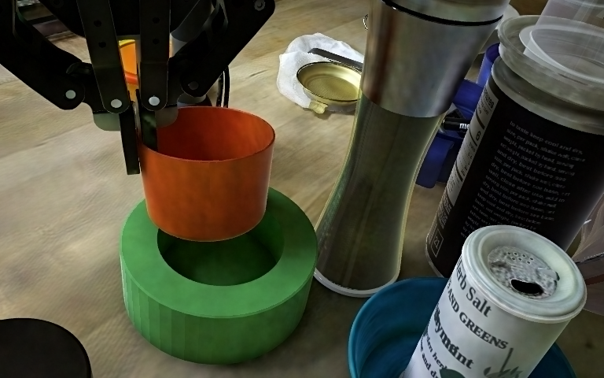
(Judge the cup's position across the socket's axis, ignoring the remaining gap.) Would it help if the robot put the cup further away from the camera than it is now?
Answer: No
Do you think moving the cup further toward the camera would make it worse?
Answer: No
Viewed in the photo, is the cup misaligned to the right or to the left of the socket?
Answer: Left
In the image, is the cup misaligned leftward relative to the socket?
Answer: Yes
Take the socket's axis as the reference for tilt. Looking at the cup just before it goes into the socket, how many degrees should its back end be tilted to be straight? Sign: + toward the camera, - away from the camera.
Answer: +11°
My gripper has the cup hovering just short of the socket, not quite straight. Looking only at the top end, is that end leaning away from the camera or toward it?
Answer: Away from the camera.
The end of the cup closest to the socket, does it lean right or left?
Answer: It leans right.
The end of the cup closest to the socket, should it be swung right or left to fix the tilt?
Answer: It should be swung left.
